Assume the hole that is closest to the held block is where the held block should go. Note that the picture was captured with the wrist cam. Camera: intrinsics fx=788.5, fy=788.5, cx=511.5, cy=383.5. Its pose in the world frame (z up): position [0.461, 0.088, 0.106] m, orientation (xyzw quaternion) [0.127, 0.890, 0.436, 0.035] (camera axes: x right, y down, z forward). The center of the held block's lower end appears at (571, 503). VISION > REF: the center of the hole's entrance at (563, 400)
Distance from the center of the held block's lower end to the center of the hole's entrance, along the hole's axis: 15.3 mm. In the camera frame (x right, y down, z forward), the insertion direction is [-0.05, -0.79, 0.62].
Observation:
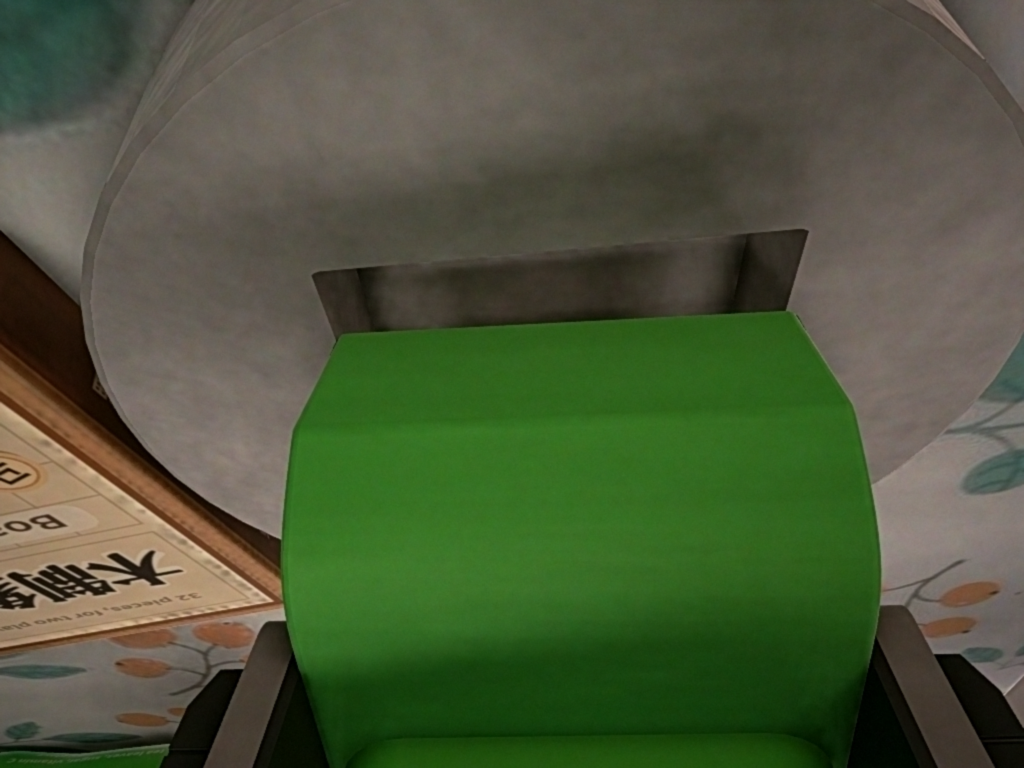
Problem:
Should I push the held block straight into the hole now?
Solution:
No. Tilt the held block's back end 2° to the right and 22° further from the camera, pivoting on its leading end. Shift the held block 6.2 mm nearer to the camera. Then guide it straight in.
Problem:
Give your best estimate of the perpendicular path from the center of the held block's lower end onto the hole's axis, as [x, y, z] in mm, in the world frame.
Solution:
[-1.5, -6.0, 0.0]
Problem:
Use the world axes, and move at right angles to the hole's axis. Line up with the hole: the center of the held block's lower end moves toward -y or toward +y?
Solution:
-y
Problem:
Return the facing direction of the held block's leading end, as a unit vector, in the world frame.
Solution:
[0.02, 0.38, -0.93]
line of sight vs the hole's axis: 53°
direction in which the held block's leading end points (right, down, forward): [0.04, -0.50, 0.86]
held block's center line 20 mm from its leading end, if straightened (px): (584, 629)
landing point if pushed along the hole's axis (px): (562, 423)
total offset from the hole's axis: 6.2 mm
